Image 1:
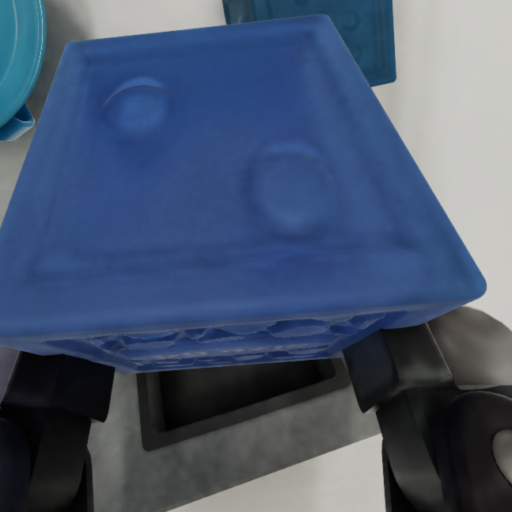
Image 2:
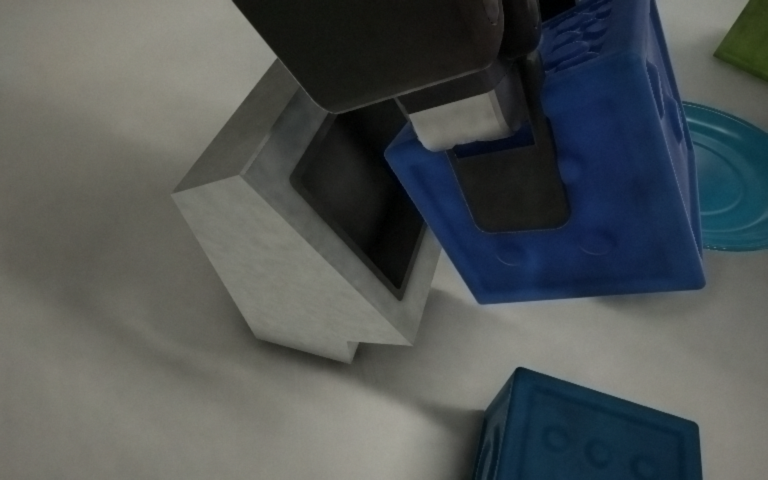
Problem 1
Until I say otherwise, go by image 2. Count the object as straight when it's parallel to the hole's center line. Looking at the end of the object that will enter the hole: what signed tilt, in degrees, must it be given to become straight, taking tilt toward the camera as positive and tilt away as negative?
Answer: 3.6°
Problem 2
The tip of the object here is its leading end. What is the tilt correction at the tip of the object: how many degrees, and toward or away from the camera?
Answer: 3.6° toward the camera
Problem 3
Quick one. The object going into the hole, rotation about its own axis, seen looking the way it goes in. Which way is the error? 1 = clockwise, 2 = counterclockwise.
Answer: 1
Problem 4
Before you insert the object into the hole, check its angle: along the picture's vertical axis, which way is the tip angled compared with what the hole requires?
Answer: Down
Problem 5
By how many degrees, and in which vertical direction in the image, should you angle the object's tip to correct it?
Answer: 4.7° up
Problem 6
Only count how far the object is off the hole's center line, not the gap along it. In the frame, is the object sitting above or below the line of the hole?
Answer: Below
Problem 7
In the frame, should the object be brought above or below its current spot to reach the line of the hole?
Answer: Above
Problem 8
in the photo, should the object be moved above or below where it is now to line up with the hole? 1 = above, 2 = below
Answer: 1
